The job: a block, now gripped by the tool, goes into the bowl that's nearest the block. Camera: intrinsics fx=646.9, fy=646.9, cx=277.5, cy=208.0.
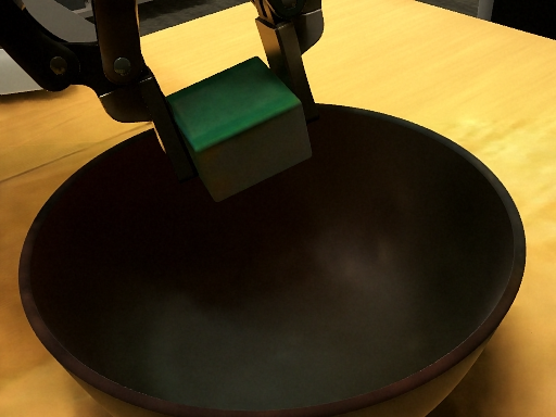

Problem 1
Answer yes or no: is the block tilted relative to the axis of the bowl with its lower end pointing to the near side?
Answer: No
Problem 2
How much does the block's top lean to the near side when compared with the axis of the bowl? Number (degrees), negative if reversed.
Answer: 10
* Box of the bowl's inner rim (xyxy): [28, 104, 514, 407]
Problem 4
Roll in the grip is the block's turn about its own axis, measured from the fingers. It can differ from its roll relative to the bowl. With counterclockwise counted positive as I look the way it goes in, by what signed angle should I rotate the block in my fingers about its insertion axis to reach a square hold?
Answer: -2°
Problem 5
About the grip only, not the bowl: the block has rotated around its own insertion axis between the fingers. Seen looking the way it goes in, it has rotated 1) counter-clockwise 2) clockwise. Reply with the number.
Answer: 1
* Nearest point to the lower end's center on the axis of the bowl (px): (268, 196)
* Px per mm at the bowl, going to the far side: 1.7
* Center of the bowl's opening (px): (269, 212)
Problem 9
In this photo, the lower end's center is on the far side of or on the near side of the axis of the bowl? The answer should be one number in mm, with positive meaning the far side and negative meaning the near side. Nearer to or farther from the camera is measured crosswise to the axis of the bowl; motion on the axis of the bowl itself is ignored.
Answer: 30
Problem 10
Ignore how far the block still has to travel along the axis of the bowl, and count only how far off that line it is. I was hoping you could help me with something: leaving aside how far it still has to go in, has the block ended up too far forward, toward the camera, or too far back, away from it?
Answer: back
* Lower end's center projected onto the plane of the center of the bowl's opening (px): (246, 168)
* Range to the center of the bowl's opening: 22.5 cm
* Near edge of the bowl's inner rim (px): (292, 408)
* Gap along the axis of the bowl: 7 mm
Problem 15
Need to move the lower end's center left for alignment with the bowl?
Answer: No
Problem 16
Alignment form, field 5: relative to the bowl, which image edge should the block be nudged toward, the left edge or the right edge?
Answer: Right edge
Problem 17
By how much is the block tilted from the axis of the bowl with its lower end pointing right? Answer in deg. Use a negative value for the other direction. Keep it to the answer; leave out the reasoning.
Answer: 9
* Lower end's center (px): (245, 153)
